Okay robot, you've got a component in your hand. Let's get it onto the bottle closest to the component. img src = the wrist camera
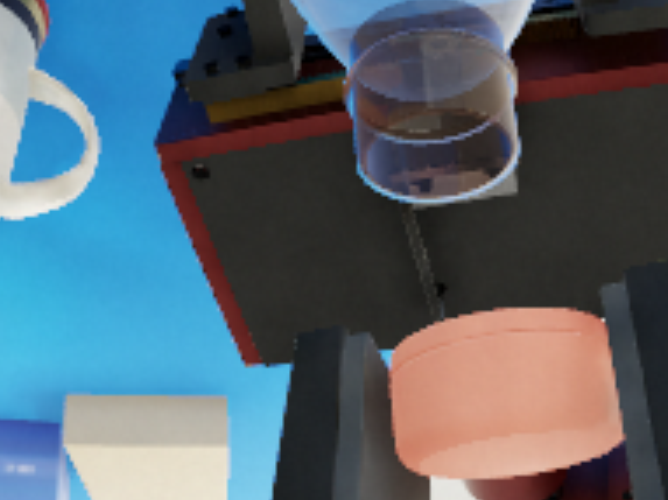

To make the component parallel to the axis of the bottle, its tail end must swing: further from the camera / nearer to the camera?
nearer
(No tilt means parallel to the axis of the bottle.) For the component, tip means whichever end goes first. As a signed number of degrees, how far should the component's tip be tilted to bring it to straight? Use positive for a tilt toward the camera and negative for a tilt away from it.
-3.6°
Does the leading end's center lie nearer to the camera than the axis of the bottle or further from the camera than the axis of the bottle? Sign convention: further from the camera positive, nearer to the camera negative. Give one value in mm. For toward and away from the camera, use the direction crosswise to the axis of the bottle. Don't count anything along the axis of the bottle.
-4
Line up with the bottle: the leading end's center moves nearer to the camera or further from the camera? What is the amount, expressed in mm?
4 mm further
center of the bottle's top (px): (438, 158)
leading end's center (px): (501, 347)
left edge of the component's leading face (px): (390, 361)
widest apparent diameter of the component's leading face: 223 px
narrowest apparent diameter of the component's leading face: 74 px
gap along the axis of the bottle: 34 mm
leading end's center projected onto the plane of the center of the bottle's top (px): (470, 137)
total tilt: 3.6 degrees
